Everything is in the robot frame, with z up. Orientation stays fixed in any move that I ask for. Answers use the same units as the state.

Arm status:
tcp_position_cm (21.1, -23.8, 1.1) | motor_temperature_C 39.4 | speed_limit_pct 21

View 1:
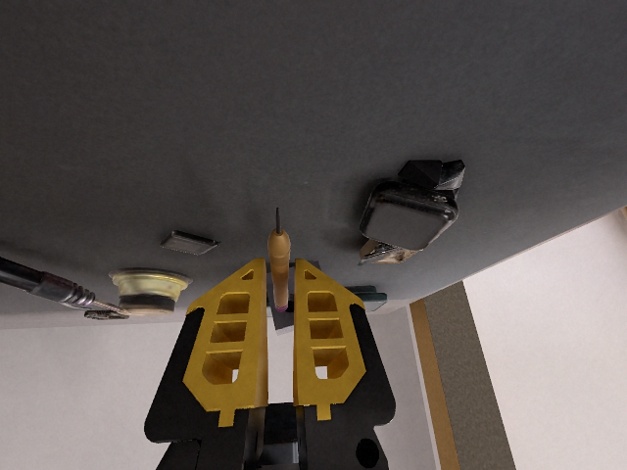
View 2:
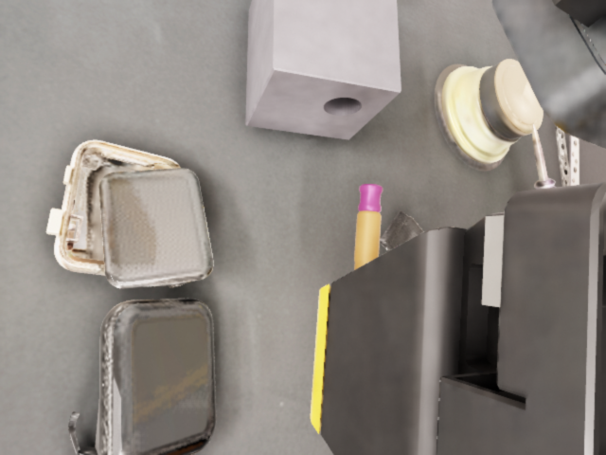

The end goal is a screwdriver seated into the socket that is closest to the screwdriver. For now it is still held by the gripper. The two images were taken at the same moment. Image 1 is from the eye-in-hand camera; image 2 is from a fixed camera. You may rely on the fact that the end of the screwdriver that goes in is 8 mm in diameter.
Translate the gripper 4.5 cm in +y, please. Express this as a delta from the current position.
(0.0, 4.5, 0.0)
